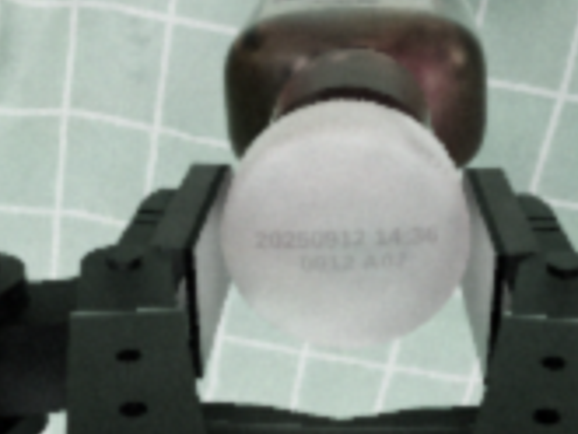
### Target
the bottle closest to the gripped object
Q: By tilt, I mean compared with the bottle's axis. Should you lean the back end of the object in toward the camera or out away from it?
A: away
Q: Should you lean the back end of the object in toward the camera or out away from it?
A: away
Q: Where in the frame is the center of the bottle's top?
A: (348, 167)
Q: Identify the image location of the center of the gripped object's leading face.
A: (346, 210)
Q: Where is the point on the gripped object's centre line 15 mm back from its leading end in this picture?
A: (345, 246)
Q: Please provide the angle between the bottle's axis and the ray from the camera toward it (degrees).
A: 26 deg
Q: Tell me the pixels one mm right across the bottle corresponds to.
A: 5.1
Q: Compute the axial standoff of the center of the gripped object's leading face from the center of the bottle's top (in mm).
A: 17.4 mm
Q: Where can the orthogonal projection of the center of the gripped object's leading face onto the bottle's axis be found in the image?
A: (344, 208)
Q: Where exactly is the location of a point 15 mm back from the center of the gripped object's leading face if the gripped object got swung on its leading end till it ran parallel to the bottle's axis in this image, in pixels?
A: (342, 253)
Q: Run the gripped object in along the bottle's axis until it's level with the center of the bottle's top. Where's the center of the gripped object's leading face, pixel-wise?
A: (350, 169)
